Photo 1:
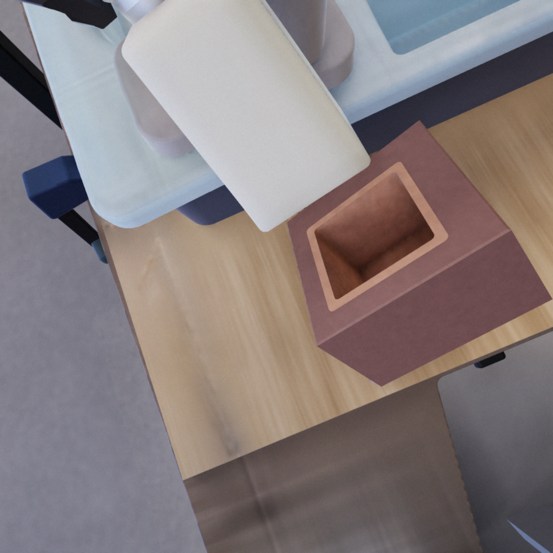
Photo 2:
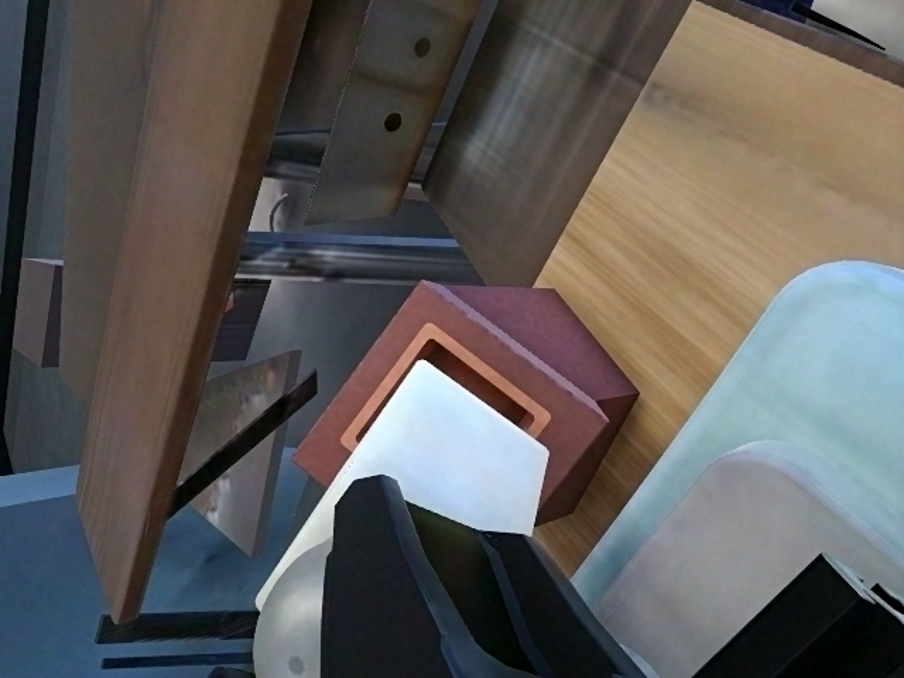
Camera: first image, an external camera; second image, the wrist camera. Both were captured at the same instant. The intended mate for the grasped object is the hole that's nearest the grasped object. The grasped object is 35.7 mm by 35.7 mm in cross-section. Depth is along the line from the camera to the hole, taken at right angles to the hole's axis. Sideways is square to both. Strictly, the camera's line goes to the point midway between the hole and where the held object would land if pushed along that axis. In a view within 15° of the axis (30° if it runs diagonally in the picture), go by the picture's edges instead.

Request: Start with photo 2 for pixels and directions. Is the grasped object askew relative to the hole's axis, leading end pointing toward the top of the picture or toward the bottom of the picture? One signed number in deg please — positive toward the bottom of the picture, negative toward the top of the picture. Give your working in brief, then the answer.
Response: Leading end at [442, 461]
20 mm back along its center line: [426, 496]
If it were straight, that would be at [428, 485]
The difference has a component of 11.8 px toward the bottom of the picture
At about 4.97 px/mm, that's 11.8 / 4.97 = 2.4 mm
Its back end leans asin(2.4 / 20) = 7° that way, so its leading end points toward the top of the picture
=> -7
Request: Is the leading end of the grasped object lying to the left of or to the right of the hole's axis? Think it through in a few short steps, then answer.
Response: Leading end at [442, 461], hole at [443, 429]
Gap along the axis ≈ 31.0 mm
Pushed straight in, it lands at [456, 435]
Its miss has a component of 13.4 px to the right
Scale that way ≈ 3.59 px/mm
Offset = 13.4 / 3.59 = 3.7 mm
=> right
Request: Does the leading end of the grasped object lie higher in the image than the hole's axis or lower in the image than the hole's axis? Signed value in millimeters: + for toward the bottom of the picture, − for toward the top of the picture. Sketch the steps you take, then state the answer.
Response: Leading end at [442, 461], hole at [443, 429]
Gap along the axis ≈ 31.0 mm
Pushed straight in, it lands at [456, 435]
Its miss has a component of 6.4 px toward the bottom of the picture
Scale that way ≈ 3.58 px/mm
Offset = 6.4 / 3.58 = 1.8 mm
=> 1.8
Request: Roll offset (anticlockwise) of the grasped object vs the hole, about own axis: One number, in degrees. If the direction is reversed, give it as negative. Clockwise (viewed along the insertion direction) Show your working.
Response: Across its leading end, its midline runs from [379, 416] to [504, 507]
Matched to the hole, that would run from [380, 415] to [503, 508]
So it's rolled about 1° anticlockwise
=> 1
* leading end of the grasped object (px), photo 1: [306, 171]
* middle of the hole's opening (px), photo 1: [366, 233]
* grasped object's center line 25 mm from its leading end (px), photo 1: [257, 105]
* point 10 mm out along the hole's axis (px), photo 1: [350, 216]
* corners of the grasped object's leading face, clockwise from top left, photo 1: [255, 176], [343, 114], [375, 166], [265, 236]
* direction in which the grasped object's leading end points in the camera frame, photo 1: [0.57, 0.56, 0.60]
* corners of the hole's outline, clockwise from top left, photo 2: [430, 336], [537, 417], [456, 521], [353, 439]
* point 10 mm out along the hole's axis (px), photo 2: [438, 436]
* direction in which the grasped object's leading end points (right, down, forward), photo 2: [0.14, -0.16, 0.98]
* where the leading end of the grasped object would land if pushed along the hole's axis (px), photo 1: [361, 227]
